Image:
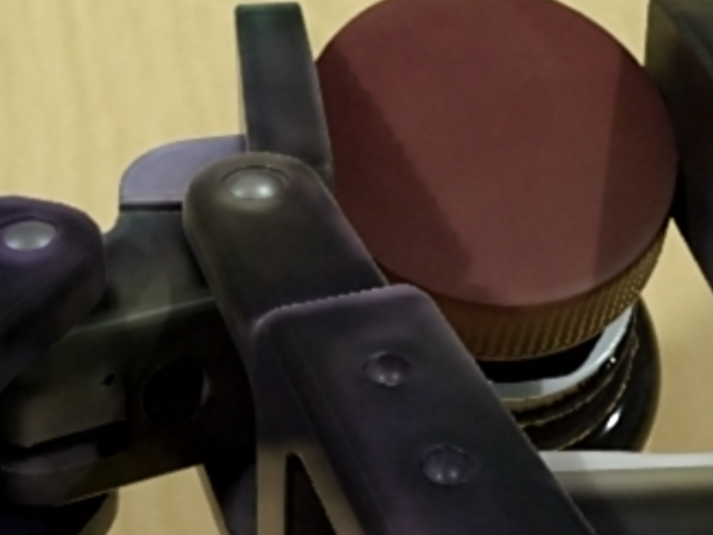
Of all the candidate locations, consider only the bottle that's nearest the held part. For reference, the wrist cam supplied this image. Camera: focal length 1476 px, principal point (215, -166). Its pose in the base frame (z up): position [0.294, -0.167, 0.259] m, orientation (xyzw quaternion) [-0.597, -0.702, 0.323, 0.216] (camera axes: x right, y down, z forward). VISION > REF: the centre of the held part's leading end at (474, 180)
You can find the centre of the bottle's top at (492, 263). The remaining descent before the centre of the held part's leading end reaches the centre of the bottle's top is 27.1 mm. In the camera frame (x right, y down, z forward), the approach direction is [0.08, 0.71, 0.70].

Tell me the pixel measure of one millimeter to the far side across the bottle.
7.1
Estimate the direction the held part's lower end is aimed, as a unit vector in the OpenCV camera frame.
[0.01, 0.69, 0.73]
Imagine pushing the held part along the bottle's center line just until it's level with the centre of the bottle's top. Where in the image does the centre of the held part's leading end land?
(466, 300)
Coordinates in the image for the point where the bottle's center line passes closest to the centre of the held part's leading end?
(504, 142)
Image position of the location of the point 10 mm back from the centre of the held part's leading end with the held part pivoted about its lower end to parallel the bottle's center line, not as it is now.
(478, 129)
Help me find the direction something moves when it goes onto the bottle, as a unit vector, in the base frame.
[0.00, 0.00, -1.00]
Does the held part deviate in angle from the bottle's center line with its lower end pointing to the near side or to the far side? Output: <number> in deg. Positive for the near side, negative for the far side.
-1
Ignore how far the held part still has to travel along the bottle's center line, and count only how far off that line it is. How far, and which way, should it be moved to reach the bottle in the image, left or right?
2.9 mm right
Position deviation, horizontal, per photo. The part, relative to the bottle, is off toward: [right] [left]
Left
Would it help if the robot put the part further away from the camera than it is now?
Yes
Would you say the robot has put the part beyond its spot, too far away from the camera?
No
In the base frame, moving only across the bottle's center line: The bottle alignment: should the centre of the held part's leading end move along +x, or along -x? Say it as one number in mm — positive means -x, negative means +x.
5.5
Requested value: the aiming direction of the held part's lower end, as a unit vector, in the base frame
[-0.02, -0.08, -1.00]
